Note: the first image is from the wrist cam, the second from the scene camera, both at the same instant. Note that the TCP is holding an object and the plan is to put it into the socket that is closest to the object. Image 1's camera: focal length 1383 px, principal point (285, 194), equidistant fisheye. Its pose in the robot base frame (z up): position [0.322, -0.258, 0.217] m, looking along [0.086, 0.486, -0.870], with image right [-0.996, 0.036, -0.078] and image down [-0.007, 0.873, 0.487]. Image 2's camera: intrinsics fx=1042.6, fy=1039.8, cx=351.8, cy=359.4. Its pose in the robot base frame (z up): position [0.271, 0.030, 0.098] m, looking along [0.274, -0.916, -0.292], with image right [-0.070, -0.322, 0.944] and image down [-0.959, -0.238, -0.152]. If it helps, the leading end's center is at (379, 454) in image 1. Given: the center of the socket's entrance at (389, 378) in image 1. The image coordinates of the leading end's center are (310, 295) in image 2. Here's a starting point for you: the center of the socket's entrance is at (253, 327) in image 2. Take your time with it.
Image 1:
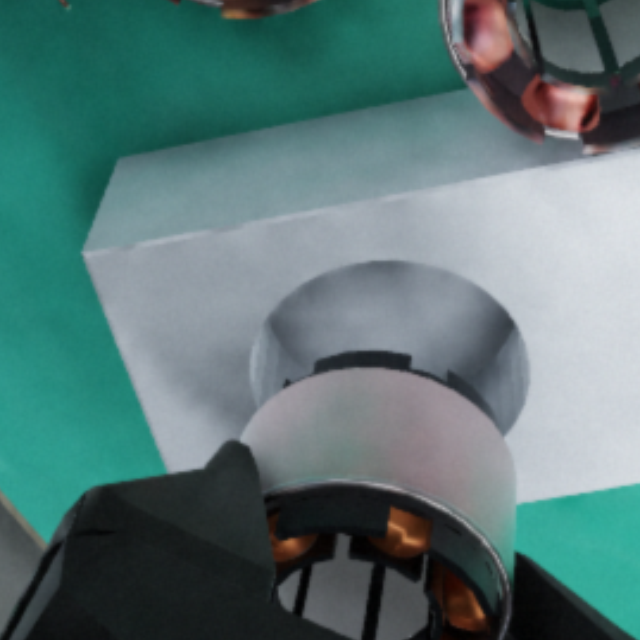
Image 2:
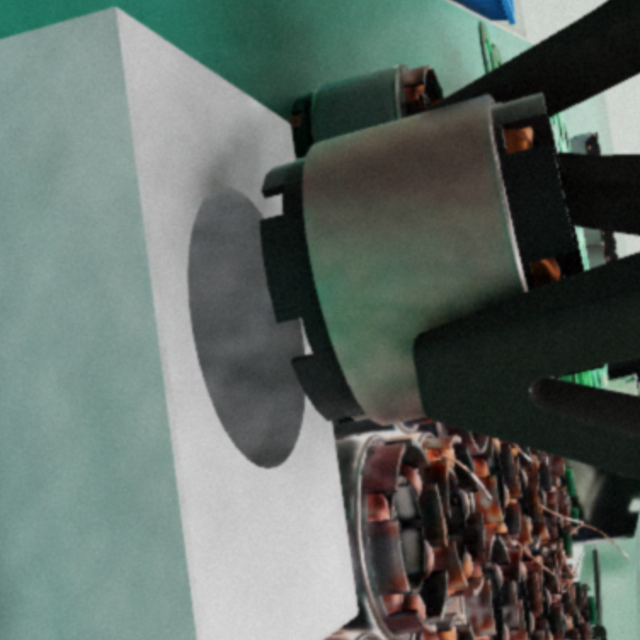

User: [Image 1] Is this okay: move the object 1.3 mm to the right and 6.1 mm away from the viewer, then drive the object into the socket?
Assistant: No. That move goes the wrong way. Swing the object's back end 4 deg to the right, pivoting on its leading end. Shift the object 1.3 mm to the right and 6.1 mm toward the viewer. Then push it straight in.
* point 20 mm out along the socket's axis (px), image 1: (387, 456)
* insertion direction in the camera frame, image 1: [0.08, -0.49, 0.87]
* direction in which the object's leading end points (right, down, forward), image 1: [0.15, -0.46, 0.88]
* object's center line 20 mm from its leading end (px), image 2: (435, 265)
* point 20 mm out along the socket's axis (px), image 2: (369, 307)
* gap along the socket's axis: 12.4 mm
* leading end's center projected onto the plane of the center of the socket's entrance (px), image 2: (237, 308)
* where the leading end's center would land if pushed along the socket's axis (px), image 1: (381, 407)
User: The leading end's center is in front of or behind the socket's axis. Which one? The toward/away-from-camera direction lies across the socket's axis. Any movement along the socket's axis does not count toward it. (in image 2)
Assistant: in front
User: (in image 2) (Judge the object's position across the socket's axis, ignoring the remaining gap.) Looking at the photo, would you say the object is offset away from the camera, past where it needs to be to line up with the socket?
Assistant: No
